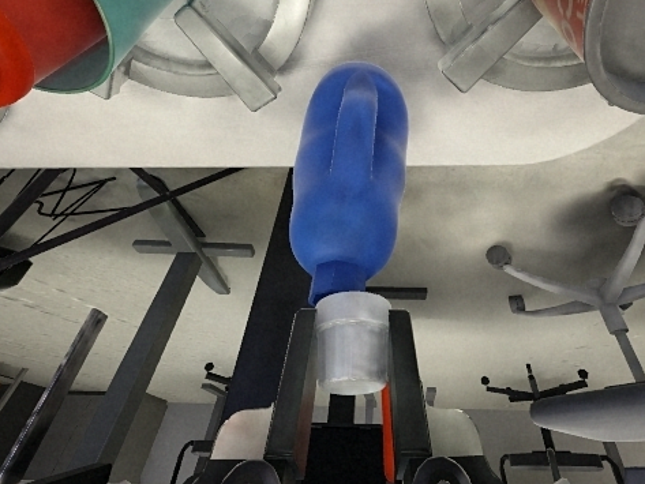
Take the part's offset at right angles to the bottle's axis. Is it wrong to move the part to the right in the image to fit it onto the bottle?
Yes
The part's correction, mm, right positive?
-5.9 mm
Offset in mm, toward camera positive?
4.9 mm
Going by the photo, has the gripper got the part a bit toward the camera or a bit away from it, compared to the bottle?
A bit toward the camera, 4.9 mm.
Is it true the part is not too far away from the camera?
Yes
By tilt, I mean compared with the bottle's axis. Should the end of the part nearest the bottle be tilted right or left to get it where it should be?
right
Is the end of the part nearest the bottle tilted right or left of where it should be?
left
